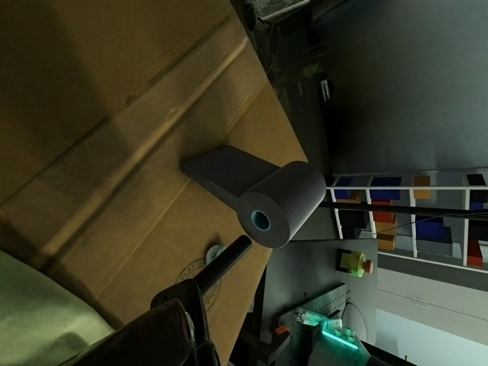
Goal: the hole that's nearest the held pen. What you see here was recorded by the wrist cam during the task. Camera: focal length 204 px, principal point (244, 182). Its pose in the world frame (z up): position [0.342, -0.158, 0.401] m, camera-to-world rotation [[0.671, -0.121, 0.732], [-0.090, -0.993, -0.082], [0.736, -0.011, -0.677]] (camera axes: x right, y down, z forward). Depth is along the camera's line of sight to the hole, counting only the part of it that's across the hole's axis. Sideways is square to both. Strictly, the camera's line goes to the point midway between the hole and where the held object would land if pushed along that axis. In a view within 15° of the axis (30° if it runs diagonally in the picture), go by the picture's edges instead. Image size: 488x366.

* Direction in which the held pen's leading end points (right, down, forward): [0.64, -0.42, 0.64]
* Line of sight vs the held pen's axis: 59°
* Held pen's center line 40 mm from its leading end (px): (201, 283)
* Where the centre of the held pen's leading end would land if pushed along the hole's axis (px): (248, 239)

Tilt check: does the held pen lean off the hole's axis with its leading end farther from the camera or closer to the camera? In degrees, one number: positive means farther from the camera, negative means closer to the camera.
-3
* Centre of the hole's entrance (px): (260, 220)
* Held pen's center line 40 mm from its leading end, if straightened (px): (202, 282)

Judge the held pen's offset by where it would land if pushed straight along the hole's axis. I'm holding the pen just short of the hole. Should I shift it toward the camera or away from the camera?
I should shift it toward the camera.

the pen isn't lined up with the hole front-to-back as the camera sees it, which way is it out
back, away from the camera
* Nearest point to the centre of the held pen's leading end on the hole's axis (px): (259, 221)

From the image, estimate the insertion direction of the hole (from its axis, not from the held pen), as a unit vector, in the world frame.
[0.96, 0.27, 0.00]

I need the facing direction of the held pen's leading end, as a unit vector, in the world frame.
[0.95, 0.31, 0.04]
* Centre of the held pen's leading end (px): (247, 240)
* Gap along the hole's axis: 1 mm
